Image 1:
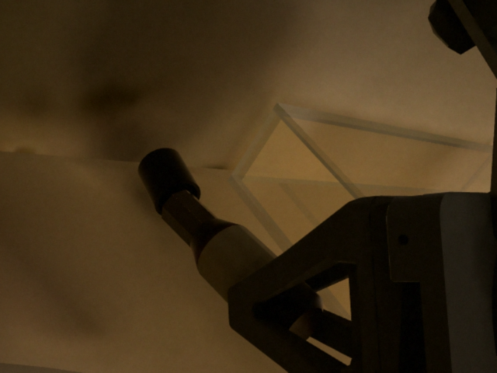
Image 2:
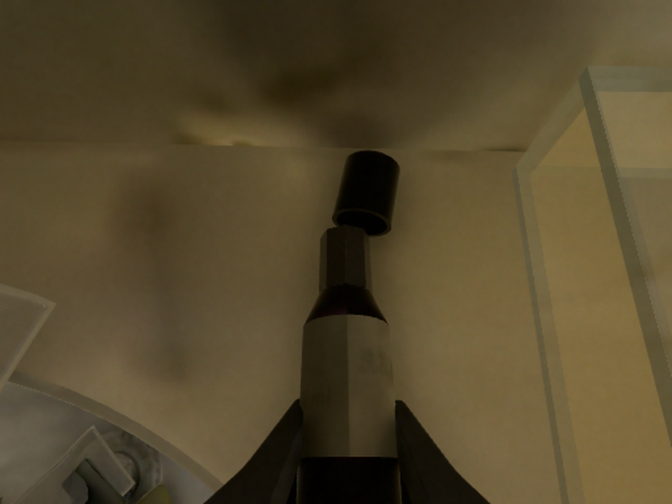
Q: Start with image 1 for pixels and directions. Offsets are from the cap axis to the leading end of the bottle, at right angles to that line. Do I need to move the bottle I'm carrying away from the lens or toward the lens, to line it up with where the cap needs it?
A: I need to move it away from the lens.
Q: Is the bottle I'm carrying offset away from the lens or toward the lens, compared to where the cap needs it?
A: It's offset toward the lens.
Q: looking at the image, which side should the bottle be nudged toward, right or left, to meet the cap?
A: right
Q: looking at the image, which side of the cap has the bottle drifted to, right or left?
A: left
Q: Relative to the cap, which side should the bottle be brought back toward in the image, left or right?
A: Right
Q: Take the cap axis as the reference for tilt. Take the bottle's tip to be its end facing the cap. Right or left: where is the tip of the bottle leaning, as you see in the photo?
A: left
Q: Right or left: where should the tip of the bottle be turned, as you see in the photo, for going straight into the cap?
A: right
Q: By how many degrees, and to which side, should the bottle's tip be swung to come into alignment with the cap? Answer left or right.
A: 14 degrees, right
